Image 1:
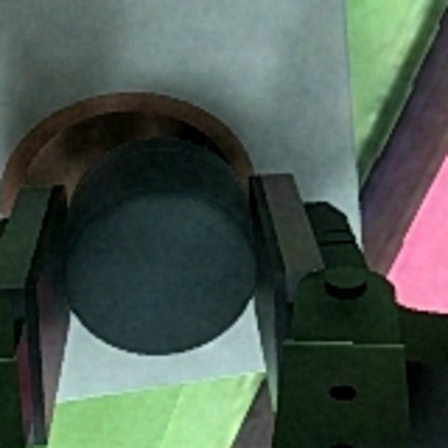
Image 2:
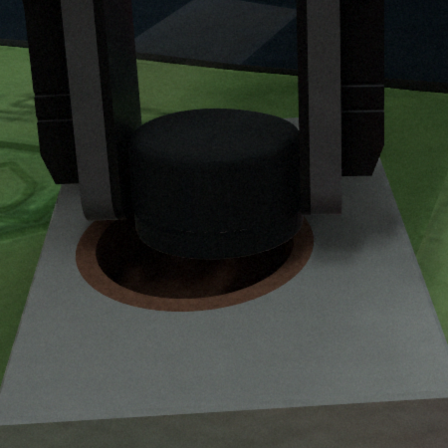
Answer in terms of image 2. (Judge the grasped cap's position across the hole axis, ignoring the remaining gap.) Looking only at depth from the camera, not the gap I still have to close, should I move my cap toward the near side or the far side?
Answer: Toward the far side.
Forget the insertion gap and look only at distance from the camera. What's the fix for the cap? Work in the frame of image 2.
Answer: Move it away from the camera.
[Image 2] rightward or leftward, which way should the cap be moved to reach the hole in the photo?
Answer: leftward
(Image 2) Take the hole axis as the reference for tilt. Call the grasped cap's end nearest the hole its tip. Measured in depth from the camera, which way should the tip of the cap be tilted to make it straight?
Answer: Away from the camera
